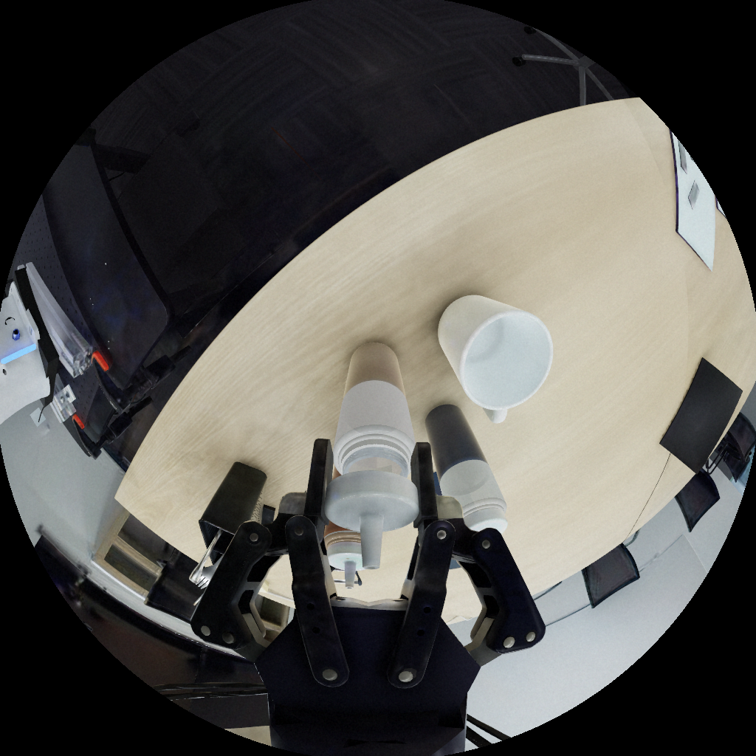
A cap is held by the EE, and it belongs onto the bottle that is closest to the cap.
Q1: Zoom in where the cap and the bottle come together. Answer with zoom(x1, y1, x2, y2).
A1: zoom(230, 330, 490, 590)
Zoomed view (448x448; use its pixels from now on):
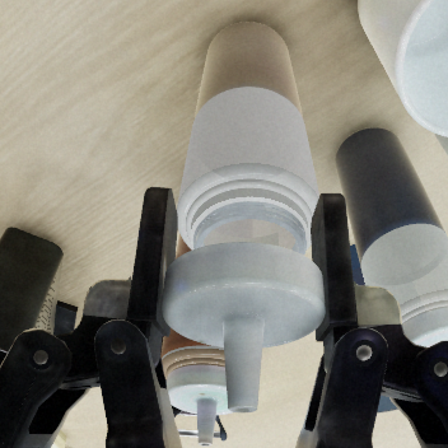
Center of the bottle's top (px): (249, 254)
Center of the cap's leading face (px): (243, 284)
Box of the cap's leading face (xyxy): [164, 241, 322, 317]
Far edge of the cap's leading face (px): (244, 317)
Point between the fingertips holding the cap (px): (245, 200)
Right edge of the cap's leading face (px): (322, 283)
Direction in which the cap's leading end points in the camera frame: [-0.01, -0.58, 0.82]
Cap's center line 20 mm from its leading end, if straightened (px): (243, 351)
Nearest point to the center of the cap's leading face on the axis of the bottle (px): (250, 311)
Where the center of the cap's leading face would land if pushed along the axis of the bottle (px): (243, 226)
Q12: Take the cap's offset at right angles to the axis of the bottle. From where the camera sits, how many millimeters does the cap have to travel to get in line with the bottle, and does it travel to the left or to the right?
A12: 1.8 mm, to the right
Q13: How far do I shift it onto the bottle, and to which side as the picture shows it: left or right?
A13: 1.8 mm to the right
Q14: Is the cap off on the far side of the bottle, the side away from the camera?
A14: No
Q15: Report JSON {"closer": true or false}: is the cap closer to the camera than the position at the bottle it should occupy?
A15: {"closer": true}
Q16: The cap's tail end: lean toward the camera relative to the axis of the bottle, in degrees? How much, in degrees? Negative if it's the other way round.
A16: -9
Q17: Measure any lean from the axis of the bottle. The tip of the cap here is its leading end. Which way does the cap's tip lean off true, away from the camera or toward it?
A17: Toward
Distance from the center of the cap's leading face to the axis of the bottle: 12.3 mm
